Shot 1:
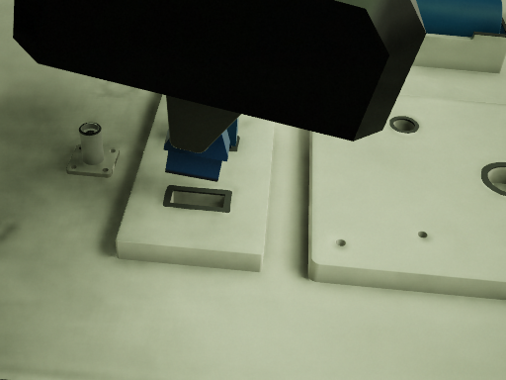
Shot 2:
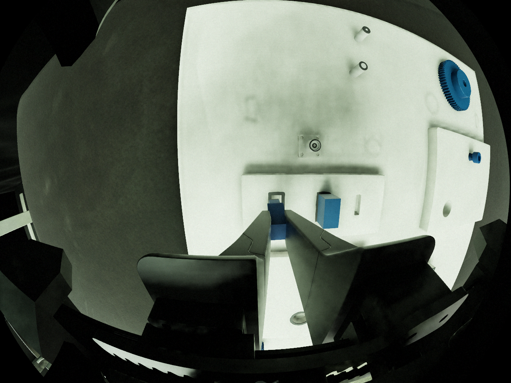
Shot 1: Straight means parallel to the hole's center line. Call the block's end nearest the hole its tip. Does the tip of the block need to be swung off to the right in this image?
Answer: Yes.

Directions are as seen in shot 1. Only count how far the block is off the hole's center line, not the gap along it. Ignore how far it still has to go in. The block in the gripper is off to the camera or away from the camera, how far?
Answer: To the camera, 3 mm.

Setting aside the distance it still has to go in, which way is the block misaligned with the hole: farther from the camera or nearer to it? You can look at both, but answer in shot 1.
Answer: Nearer

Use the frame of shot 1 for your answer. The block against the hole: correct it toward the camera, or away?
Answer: away

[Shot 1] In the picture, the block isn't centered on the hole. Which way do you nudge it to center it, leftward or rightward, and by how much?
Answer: Rightward, 2 mm

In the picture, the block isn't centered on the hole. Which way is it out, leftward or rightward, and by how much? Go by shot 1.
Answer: Leftward, 2 mm

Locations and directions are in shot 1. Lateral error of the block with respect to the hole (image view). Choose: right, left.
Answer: Left
